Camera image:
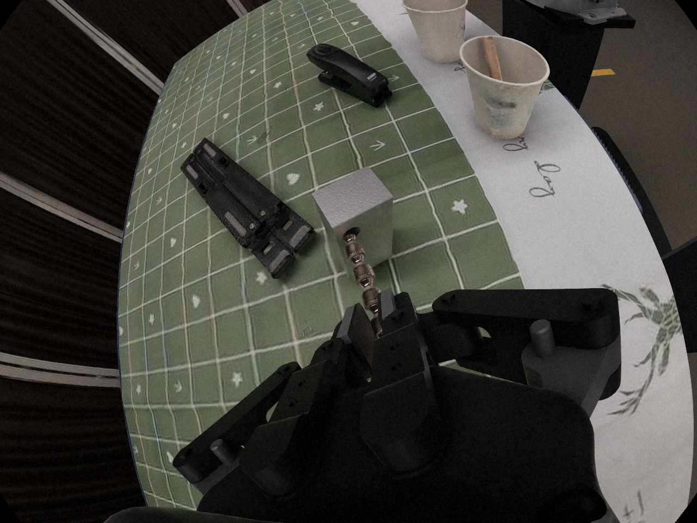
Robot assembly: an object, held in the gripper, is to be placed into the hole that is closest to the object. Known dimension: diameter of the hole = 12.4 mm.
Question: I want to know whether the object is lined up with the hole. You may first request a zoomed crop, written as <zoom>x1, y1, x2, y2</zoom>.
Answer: <zoom>320, 200, 420, 300</zoom>
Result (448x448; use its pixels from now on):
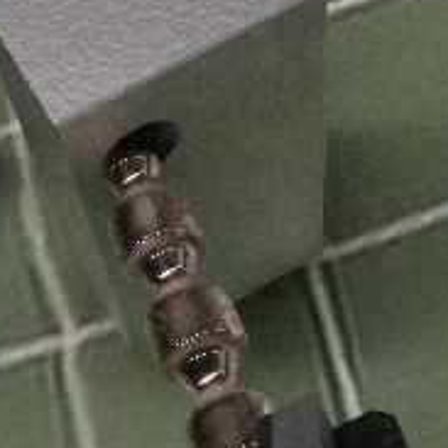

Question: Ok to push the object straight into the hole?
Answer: No. Swing the object's back end 9° right and 10° farther from the camera, pivoting on its leading end. Shift the object 2.5 mm right. Then slide it straight in.
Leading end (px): (130,168)
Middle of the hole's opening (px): (141,151)
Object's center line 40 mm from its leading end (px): (227,417)
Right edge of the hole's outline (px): (179,127)
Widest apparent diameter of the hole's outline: 91 px
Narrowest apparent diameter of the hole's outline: 43 px
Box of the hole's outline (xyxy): [100, 120, 181, 181]
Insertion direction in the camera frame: [-0.47, -0.78, 0.41]
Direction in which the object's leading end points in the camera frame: [-0.29, -0.79, 0.54]
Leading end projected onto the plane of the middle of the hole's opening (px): (125,161)
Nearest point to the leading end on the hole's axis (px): (145,158)
